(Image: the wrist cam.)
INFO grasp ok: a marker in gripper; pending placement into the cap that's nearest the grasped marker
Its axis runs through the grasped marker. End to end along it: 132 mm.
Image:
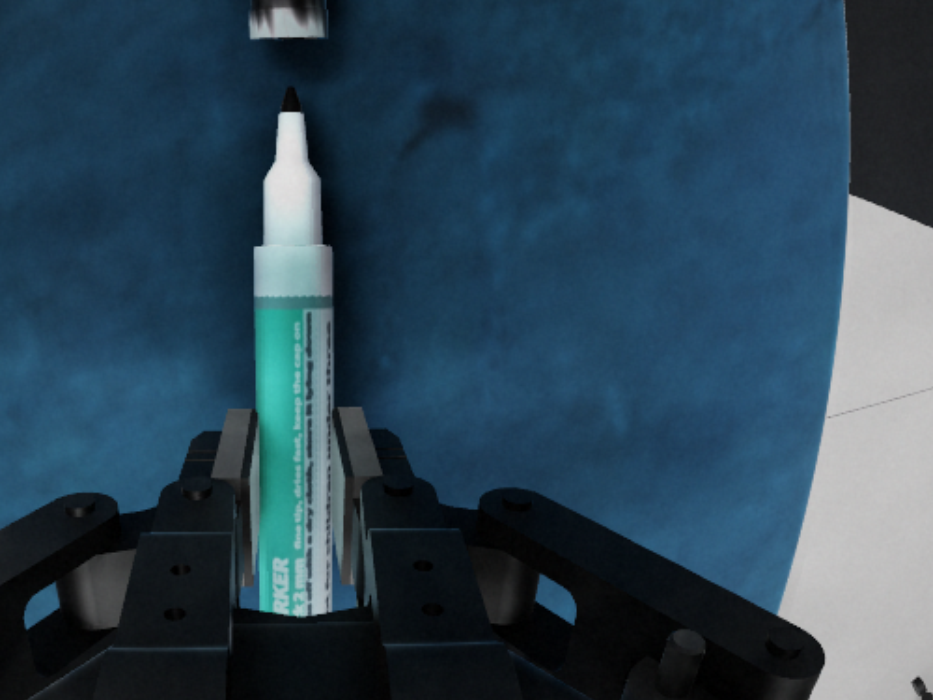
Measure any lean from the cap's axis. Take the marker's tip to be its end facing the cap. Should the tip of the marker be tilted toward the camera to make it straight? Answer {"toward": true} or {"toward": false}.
{"toward": true}

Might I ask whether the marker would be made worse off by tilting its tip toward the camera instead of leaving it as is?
No
